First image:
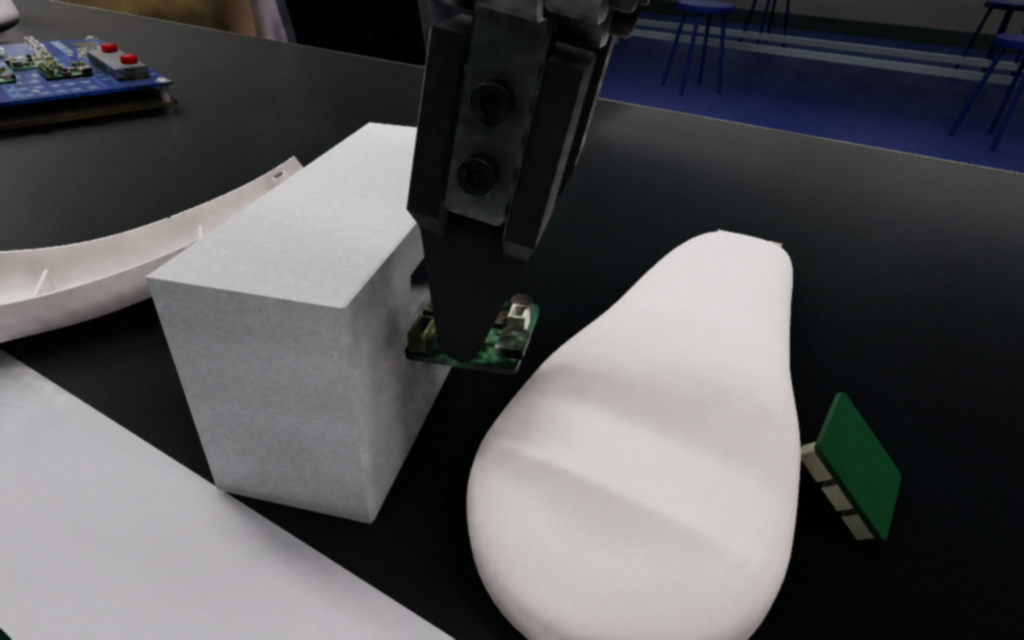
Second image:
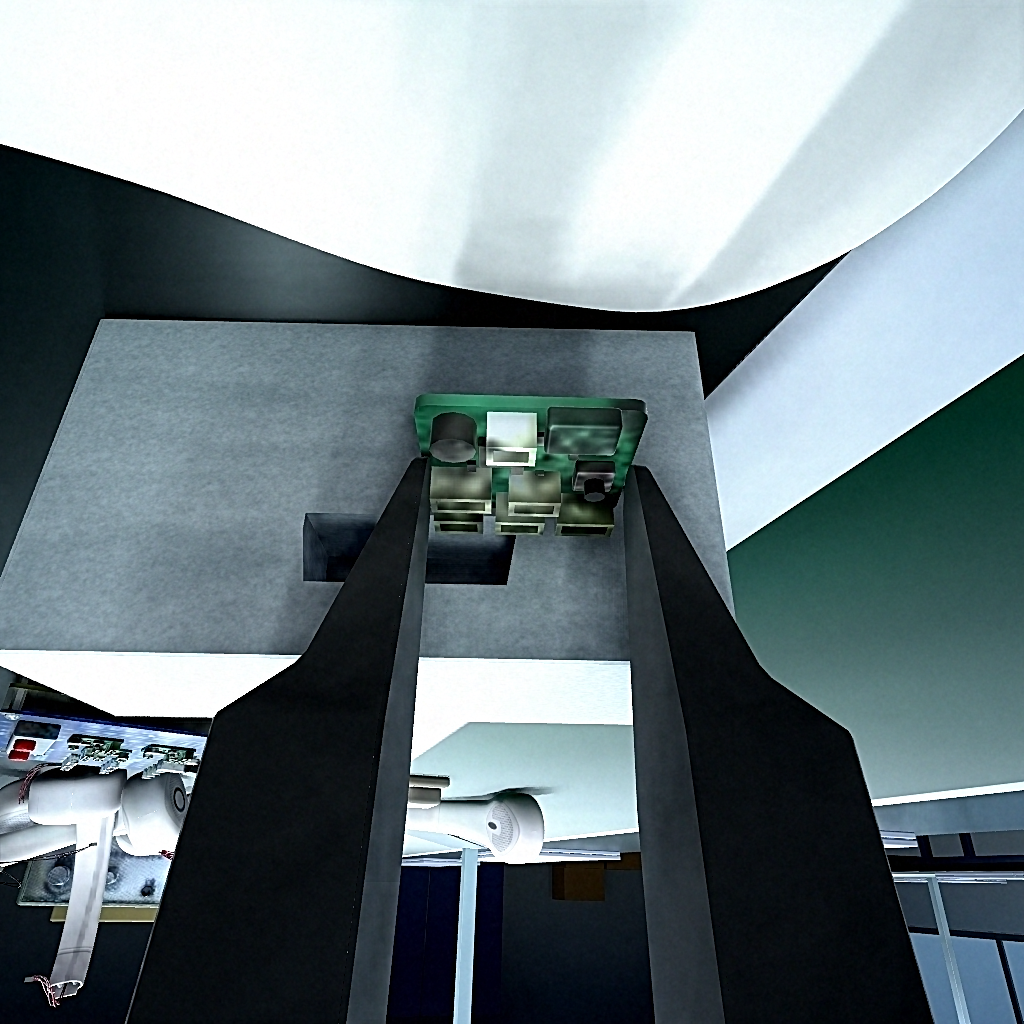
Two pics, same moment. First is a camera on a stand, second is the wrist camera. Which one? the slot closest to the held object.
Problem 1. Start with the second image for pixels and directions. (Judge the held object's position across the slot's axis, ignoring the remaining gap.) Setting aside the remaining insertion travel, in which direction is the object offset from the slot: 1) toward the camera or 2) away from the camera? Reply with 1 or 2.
2
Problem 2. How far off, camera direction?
1.1 mm too far from the camera.
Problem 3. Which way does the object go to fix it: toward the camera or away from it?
Toward the camera, 1.1 mm.
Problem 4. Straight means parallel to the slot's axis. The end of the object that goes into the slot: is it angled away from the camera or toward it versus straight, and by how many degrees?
Away from the camera, 2°
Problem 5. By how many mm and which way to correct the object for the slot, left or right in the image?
15.2 mm left
